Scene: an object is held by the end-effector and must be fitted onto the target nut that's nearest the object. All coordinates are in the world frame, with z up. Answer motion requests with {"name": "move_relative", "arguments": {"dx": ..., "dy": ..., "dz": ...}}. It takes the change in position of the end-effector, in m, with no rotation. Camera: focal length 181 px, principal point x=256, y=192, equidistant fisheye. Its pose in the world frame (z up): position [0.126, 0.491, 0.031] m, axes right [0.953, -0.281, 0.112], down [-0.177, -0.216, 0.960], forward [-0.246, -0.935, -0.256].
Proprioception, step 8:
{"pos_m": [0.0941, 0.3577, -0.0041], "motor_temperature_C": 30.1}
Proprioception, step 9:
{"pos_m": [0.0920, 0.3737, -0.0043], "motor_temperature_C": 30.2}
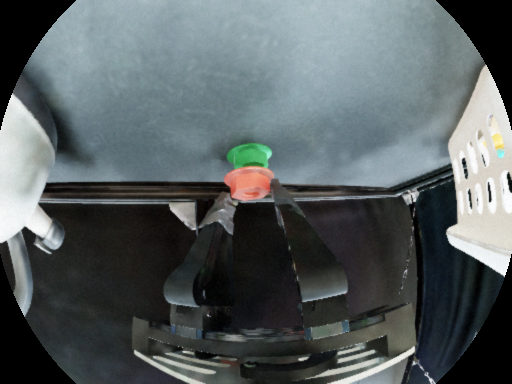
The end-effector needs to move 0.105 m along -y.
{"name": "move_relative", "arguments": {"dx": 0.0000, "dy": -0.1050, "dz": 0.0000}}
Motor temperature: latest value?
30.2 C
